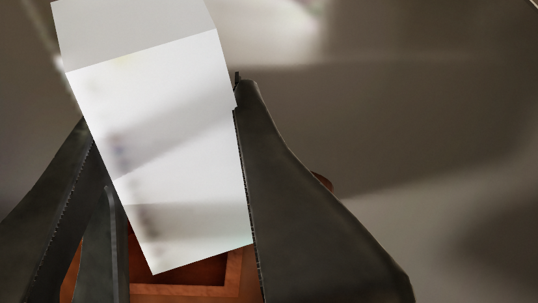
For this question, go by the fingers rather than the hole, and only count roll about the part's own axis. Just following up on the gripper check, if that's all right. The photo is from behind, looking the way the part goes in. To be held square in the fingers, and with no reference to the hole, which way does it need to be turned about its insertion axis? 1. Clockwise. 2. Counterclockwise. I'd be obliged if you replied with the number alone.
1
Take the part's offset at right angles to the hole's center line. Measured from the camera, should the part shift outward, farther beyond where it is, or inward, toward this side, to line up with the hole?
Inward
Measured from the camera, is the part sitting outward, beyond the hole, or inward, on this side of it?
Outward
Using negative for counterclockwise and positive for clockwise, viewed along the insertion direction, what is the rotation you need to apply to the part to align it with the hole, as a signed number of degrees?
+22°
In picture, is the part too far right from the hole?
Yes
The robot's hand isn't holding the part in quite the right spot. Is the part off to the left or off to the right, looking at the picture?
It's off to the right.
